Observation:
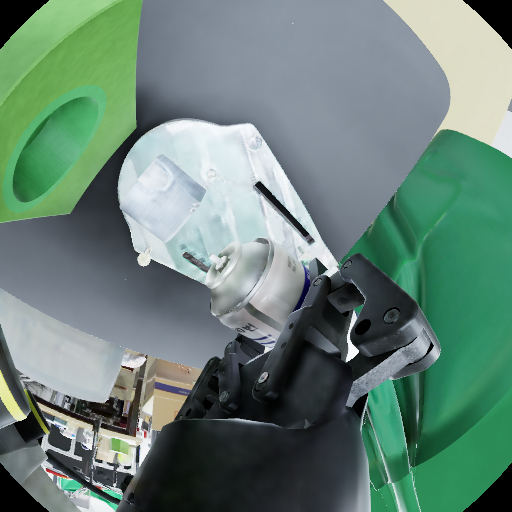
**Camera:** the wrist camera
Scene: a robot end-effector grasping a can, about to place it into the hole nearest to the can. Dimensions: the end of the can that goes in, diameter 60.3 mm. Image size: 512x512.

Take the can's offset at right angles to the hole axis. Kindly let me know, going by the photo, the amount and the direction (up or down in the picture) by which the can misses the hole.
Up, 6.7 mm
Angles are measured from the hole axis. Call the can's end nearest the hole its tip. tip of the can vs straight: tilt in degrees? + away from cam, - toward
+8°
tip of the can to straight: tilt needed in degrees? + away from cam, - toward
-8°
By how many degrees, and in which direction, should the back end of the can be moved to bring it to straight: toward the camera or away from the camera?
8°, away from the camera
